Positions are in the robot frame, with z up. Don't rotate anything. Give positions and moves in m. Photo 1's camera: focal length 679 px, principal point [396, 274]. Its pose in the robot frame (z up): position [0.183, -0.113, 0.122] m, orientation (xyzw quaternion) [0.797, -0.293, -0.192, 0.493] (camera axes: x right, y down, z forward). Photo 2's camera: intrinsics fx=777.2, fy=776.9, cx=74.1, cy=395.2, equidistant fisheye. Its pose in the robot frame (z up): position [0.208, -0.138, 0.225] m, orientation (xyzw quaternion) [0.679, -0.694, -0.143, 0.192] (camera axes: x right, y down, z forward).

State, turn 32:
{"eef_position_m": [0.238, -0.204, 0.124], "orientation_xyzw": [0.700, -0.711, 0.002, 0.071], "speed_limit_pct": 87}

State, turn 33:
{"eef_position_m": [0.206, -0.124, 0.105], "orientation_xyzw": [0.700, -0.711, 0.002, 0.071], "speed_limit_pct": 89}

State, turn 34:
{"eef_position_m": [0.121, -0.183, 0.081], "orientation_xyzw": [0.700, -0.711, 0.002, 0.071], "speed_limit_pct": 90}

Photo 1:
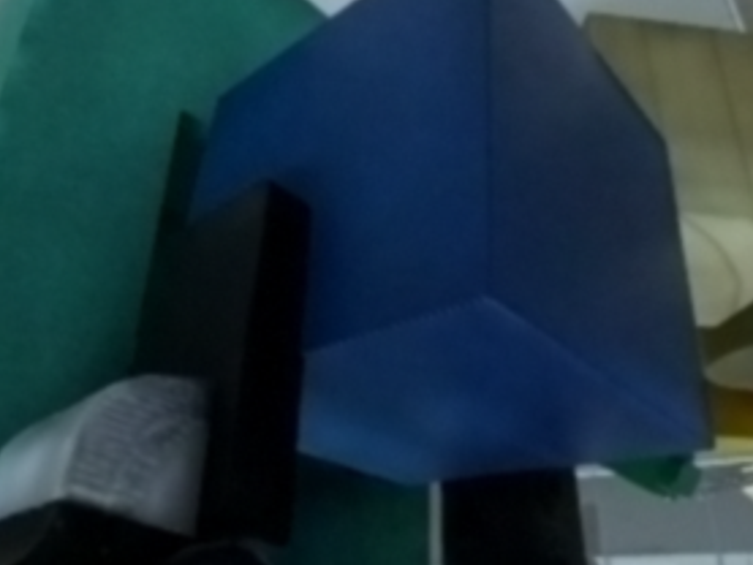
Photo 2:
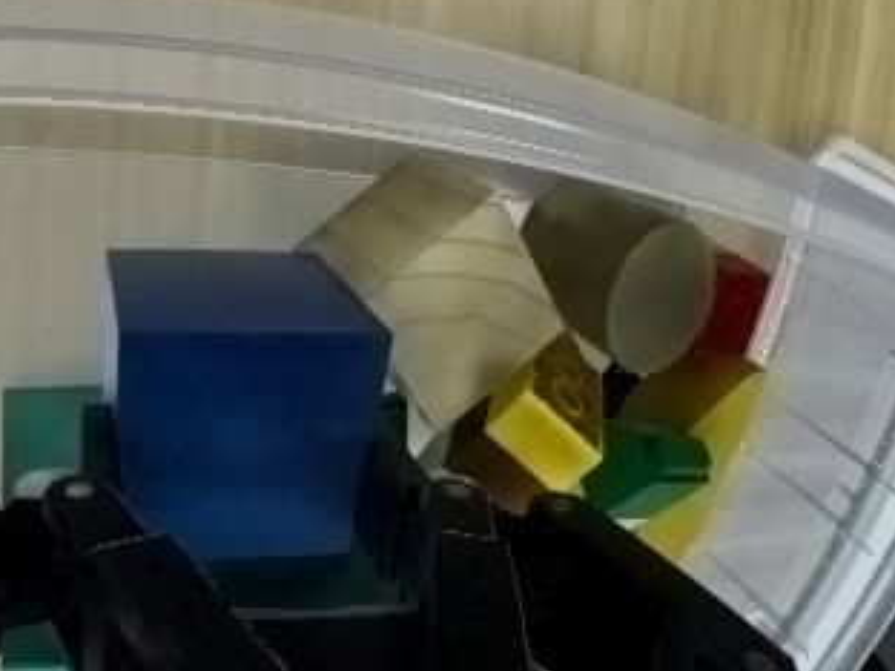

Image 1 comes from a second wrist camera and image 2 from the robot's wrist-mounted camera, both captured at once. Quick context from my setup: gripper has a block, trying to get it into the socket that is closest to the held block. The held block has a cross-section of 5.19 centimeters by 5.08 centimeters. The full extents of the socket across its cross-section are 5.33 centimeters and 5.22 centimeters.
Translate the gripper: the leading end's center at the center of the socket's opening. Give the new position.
[0.115, -0.183, 0.081]
